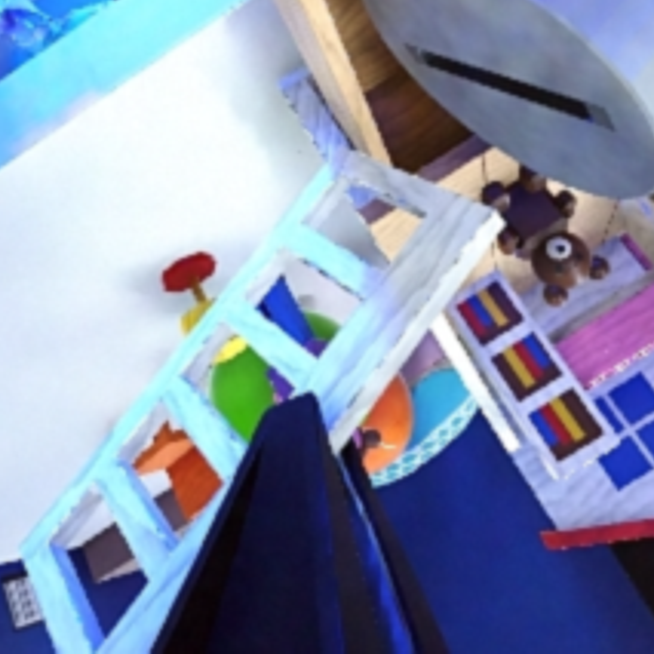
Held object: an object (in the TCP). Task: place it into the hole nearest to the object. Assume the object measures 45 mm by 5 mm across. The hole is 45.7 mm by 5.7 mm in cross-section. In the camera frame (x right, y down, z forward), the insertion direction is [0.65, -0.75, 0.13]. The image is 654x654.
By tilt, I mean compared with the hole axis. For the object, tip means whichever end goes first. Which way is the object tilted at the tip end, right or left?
Left

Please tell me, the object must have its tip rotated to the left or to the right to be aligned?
To the right.

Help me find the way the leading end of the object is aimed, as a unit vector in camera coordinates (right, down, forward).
[0.62, -0.77, 0.18]

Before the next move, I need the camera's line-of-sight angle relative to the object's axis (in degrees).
76

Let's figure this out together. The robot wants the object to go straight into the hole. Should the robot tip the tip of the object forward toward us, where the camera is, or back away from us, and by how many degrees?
Forward toward us, 3 degrees.

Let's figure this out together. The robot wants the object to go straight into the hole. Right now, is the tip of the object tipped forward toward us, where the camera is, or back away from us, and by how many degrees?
Back away from us, 3 degrees.

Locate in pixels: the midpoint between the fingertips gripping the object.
(301, 408)

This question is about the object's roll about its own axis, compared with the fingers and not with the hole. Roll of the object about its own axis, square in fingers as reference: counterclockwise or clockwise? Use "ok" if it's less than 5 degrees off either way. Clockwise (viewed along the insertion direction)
ok

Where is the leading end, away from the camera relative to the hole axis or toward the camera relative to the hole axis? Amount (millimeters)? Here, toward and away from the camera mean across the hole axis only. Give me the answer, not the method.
0 mm

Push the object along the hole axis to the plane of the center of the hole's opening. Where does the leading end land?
(496, 82)

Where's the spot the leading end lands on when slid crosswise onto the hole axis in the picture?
(412, 178)

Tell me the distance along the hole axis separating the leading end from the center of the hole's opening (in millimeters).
26

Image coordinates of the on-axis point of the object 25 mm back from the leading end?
(336, 280)

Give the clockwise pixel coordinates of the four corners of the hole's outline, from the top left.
(416, 48), (583, 102), (593, 122), (427, 65)

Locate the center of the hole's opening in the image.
(495, 81)

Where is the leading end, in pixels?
(413, 179)

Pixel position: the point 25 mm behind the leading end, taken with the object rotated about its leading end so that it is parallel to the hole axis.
(331, 276)

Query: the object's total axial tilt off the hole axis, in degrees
4
